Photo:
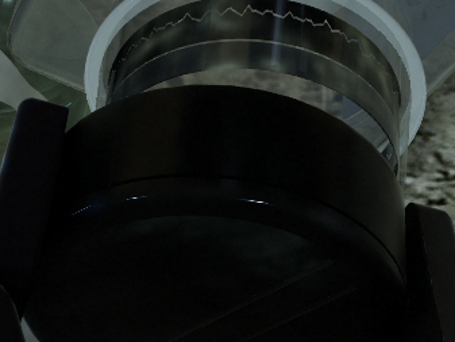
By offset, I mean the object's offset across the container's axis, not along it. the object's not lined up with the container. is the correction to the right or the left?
to the right

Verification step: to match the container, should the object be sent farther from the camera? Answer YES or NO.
NO

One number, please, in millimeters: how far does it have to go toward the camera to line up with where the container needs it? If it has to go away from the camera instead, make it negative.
+2 mm
